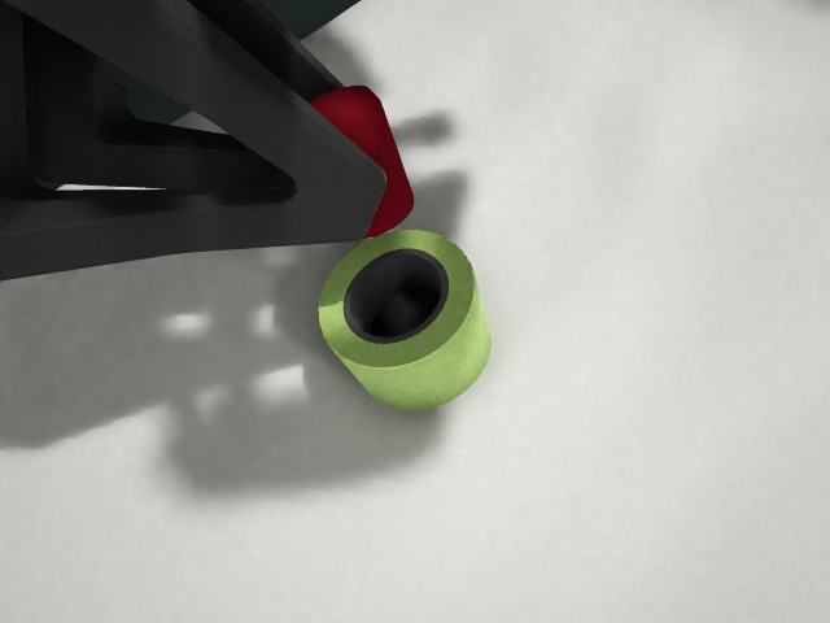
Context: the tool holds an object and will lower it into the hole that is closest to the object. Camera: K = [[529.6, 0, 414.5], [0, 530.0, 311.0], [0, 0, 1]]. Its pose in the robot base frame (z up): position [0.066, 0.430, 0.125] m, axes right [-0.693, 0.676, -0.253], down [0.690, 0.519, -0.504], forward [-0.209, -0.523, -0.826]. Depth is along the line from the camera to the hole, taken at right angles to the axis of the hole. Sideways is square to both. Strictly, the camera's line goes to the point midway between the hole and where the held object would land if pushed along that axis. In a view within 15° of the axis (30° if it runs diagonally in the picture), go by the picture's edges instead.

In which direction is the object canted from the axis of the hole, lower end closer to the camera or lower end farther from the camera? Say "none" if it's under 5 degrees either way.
Closer

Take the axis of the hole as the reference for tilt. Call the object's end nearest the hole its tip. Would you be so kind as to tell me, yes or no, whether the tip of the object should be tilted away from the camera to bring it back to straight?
Yes

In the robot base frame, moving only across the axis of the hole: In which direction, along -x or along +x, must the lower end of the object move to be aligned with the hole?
+x

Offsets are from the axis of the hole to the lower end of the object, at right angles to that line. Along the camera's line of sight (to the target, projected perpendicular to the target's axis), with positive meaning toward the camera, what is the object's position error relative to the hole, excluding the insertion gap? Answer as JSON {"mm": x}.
{"mm": -10.4}

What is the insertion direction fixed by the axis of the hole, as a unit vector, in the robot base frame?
[0.00, 0.00, -1.00]

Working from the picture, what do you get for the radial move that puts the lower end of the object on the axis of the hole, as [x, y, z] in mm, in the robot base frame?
[7.5, 8.2, 0.0]
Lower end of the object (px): (374, 213)
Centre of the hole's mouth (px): (394, 293)
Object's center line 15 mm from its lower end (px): (349, 148)
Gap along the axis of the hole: 14.3 mm
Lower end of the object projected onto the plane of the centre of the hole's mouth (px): (393, 253)
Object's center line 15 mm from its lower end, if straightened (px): (348, 160)
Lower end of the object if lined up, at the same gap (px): (373, 255)
